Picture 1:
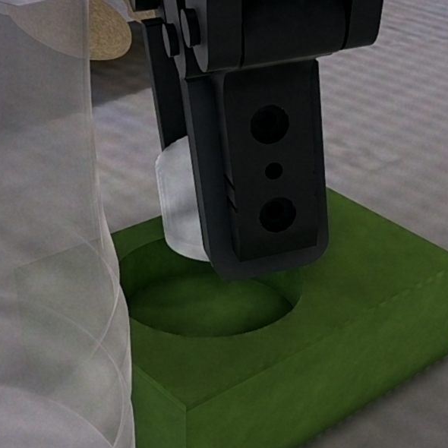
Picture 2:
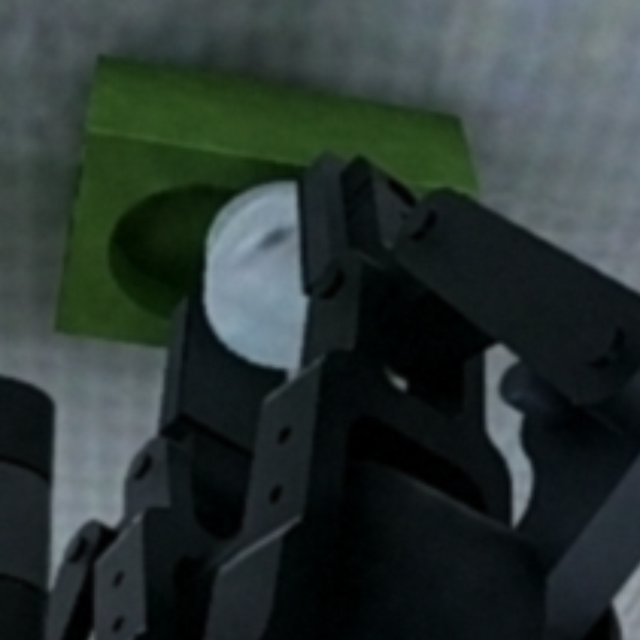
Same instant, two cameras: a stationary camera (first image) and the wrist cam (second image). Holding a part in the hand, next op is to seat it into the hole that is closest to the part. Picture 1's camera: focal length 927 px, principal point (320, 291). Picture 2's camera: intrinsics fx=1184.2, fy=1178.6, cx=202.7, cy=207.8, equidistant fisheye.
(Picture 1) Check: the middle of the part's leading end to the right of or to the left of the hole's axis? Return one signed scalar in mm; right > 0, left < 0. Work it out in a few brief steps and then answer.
Leading end at (241, 225), hole at (207, 280)
Gap along the axis ≈ 3.2 mm
Pushed straight in, it lands at (241, 239)
Its miss has a component of 33.2 px right
Scale that way ≈ 5.13 px/mm
Offset = 33.2 / 5.13 = 6.5 mm
Answer: 6.5

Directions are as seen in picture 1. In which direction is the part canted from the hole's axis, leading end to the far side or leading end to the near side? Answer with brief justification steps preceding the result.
If it were straight, the part would be seen about 60° from end-on
It's seen about 64° from end-on
Its rear end leans 64 - 60 = 4° to the far side, so its leading end points to the near side
Answer: near side

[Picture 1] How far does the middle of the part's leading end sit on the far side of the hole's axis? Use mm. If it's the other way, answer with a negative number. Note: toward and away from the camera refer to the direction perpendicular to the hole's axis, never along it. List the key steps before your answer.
Picture 1: leading end at (241, 225), hole at (207, 280)
Picture 2: leading end at (290, 253), hole at (203, 258)
Let g be the gap along the axis, d the offset away from picture 1's camera, and s the offset to the right in picture 1
s ≈ 6.5 mm
In picture 1 it looks 11.0 mm out along the axis: 0.84 g + 0.55 d - 0.01 s = 11.0
In picture 2 it looks -1.3 mm out along the axis: 0.68 g - 0.47 d + 0.57 s = -1.3
Solving: g = 3.2 mm, d = 15.3 mm
Answer: 15.3

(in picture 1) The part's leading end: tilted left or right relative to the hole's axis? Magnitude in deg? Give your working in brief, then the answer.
Leading end at (241, 225)
10 mm back along its center line: (236, 180)
If it were straight, that would be at (243, 181)
The difference has a component of 7.1 px left
At about 5.14 px/mm, that's 7.1 / 5.14 = 1.4 mm
Its rear end leans asin(1.4 / 10) = 8° that way, so its leading end points right
Answer: right, 8°
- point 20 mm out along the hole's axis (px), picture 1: (208, 185)
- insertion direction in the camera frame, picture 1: [-0.07, 0.83, 0.55]
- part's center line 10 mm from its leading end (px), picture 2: (291, 284)
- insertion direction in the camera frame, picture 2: [0.01, -0.64, 0.76]
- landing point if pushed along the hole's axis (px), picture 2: (289, 241)

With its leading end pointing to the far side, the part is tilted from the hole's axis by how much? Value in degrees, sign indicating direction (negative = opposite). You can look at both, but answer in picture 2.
9

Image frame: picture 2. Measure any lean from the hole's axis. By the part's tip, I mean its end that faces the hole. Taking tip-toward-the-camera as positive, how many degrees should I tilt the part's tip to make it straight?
9 degrees
